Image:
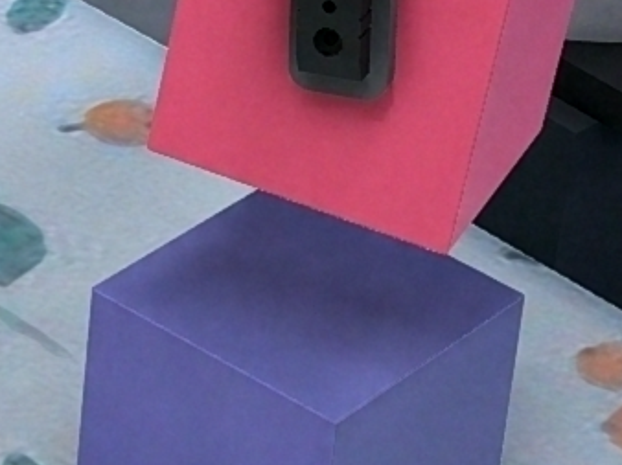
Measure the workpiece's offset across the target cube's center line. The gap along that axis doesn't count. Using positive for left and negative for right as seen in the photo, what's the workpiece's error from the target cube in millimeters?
-4 mm
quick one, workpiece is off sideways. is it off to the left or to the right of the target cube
to the right
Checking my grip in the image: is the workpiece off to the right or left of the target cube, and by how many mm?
Right, 4 mm
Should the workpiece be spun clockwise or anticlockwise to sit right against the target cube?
clockwise
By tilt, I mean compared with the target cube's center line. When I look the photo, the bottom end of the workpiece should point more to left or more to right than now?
right
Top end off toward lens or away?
away
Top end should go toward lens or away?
toward
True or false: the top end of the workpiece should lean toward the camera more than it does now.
True
